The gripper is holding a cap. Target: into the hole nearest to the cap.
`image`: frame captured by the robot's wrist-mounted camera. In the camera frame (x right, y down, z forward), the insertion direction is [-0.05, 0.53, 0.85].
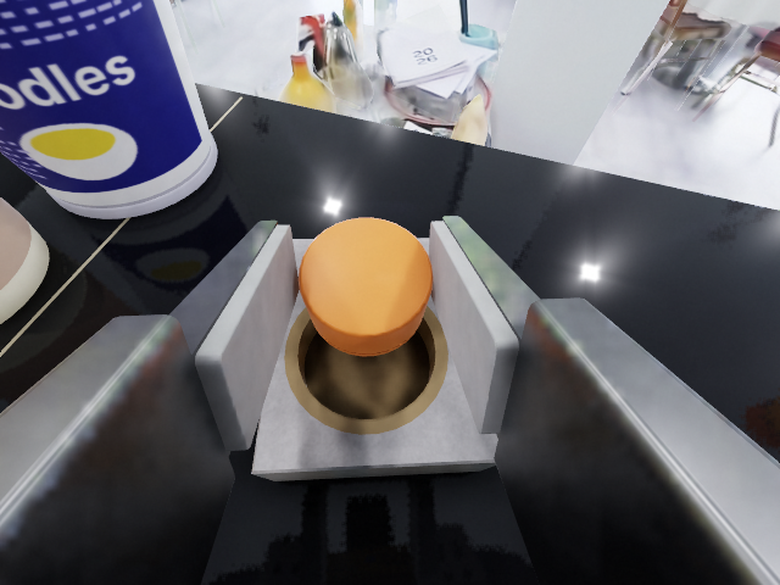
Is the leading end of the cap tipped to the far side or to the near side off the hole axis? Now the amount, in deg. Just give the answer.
Far side, 8°

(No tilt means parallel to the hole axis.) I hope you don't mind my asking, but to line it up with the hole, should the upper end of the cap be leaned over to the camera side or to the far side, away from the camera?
Far side

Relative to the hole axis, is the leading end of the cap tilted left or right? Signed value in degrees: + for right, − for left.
0

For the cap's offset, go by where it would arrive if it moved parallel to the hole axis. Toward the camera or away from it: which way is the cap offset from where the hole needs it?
Away

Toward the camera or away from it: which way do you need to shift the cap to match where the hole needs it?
Toward

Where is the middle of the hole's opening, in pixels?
[367, 348]

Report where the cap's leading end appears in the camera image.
[367, 299]

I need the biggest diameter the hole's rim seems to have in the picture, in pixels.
138 px

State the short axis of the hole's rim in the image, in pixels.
128 px

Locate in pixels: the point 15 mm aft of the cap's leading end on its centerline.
[366, 276]

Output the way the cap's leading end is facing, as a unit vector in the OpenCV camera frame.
[-0.05, 0.40, 0.92]

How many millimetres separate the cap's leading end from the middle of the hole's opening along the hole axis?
4.6 mm

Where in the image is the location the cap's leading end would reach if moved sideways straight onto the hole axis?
[367, 341]

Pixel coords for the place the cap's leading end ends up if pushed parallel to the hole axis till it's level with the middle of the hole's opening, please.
[367, 307]

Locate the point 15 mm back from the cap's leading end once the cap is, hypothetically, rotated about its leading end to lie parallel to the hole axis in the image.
[367, 268]
